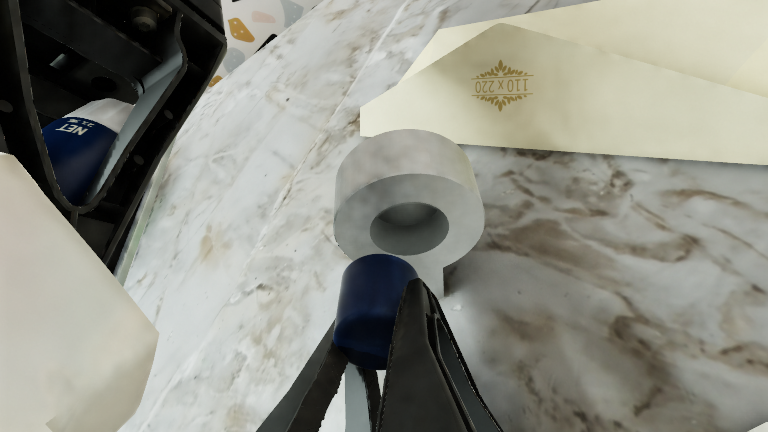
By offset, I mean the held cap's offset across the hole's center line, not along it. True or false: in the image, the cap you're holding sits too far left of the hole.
True
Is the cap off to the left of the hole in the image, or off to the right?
It's off to the left.
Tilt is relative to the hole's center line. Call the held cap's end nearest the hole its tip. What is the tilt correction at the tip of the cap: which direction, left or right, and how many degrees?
Left, 3.3°
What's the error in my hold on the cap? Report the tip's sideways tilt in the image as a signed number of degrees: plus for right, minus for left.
3.3°
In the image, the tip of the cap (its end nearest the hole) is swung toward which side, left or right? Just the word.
right
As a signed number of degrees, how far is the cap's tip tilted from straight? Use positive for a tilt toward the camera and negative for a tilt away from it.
-11.2°
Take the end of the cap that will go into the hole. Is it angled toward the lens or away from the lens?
Away from the lens
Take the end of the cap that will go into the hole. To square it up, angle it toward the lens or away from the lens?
Toward the lens
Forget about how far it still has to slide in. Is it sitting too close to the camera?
No
